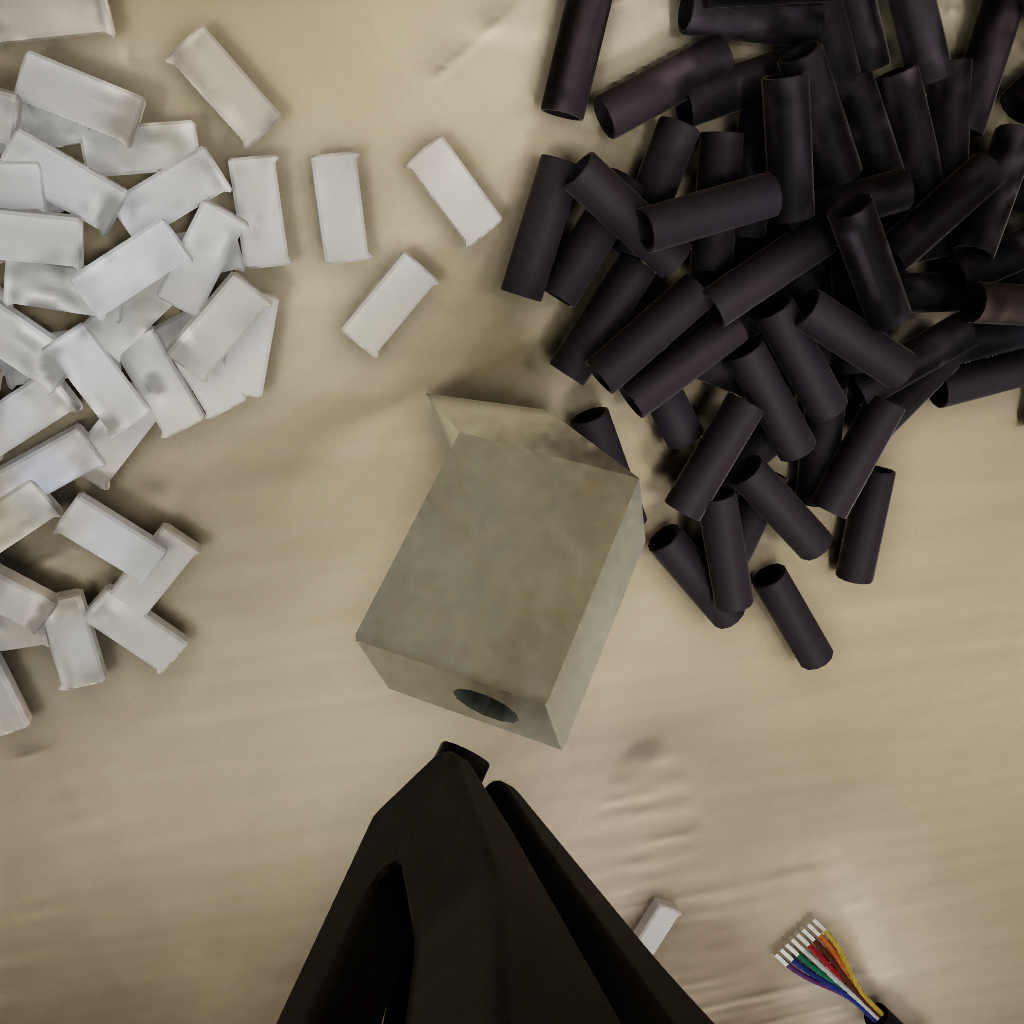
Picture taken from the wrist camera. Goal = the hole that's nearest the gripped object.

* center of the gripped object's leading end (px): (466, 752)
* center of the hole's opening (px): (485, 705)
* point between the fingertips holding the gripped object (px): (445, 800)
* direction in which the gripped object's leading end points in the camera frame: [0.42, -0.83, 0.36]
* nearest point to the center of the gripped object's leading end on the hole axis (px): (469, 744)
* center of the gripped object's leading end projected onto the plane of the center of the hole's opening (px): (482, 715)

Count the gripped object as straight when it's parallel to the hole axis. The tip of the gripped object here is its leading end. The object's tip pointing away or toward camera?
toward

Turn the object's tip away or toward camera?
away

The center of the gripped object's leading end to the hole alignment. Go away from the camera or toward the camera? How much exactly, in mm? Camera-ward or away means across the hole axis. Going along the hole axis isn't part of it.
5 mm toward

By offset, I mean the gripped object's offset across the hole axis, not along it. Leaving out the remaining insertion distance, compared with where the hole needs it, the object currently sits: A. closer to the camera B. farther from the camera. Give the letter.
B

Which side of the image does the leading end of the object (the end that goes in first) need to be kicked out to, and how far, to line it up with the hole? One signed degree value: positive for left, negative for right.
2°

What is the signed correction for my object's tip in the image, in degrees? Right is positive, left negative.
-2°
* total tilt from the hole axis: 5 degrees
